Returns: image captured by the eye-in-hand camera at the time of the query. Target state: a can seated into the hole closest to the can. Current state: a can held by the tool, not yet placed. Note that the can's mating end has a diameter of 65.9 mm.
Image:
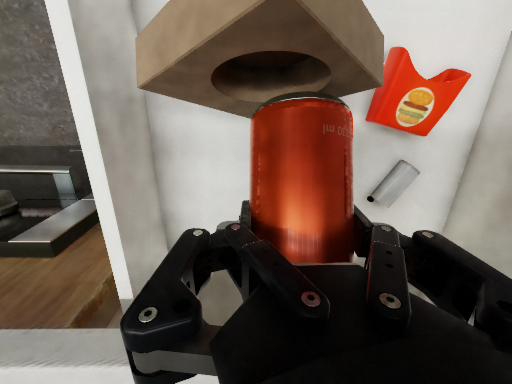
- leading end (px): (299, 108)
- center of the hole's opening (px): (270, 83)
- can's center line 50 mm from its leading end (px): (299, 183)
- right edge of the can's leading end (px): (342, 106)
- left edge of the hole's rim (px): (213, 86)
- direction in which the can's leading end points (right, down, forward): [0.00, -1.00, 0.03]
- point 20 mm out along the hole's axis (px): (270, 118)
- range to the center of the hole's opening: 14.7 cm
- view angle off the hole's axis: 67.8 deg
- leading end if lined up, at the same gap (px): (270, 97)
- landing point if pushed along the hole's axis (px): (299, 96)
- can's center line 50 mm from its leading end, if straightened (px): (299, 183)
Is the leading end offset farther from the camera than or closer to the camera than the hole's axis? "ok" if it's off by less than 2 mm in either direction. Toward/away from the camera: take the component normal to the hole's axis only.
farther
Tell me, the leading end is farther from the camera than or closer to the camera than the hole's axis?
farther
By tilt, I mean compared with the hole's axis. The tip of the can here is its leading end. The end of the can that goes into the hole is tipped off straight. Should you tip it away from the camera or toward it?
toward
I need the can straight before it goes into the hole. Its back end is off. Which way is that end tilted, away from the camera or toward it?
Toward the camera.
